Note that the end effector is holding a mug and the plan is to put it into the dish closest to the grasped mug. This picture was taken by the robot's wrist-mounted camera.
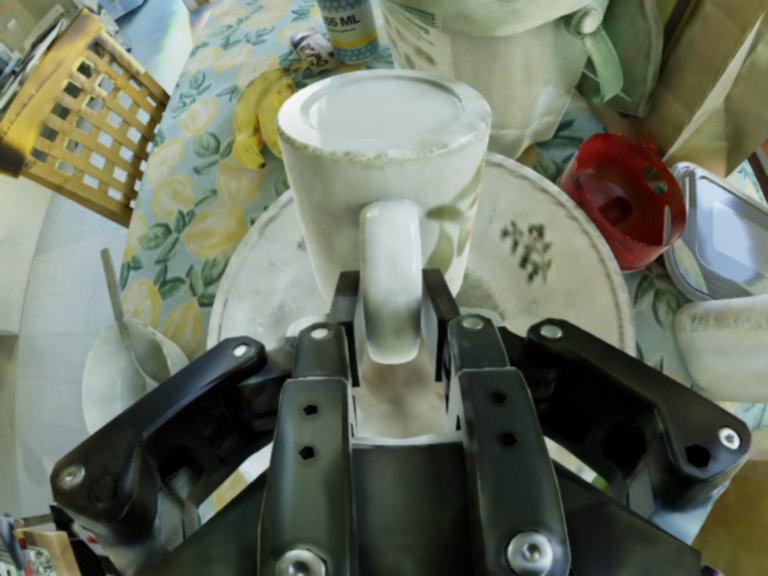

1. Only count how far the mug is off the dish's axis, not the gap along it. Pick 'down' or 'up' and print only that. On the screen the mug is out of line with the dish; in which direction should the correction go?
down
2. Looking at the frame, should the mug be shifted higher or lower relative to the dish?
Lower
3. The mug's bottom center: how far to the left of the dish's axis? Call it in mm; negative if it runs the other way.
11.9
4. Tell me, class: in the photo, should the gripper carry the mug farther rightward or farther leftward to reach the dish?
It should carry it farther rightward.
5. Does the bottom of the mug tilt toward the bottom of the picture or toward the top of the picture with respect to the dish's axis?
Down
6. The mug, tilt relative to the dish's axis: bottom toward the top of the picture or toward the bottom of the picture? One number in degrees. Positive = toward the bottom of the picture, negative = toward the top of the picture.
19.9
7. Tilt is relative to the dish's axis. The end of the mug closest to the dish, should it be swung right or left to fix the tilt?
It should be swung right.
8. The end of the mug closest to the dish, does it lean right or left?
It leans left.
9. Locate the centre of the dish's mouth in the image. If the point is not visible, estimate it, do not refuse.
x=417, y=336
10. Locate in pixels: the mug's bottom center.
x=389, y=265
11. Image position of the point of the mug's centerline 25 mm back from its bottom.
x=388, y=233
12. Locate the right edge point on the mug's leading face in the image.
x=463, y=266
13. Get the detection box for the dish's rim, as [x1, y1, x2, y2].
[214, 147, 629, 560]
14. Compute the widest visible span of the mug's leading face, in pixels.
147 px
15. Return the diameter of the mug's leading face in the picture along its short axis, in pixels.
113 px
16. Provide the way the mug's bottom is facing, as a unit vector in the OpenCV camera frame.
[0.04, 0.60, 0.80]
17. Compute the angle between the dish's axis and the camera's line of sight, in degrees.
9.6°
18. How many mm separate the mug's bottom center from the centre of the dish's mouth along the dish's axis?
Unclear from nearly end-on: roughly 51 to 77 mm. A look from the side would settle it.
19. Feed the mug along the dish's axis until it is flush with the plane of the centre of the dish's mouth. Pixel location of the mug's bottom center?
x=399, y=292
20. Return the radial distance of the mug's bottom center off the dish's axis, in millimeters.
34.1 mm
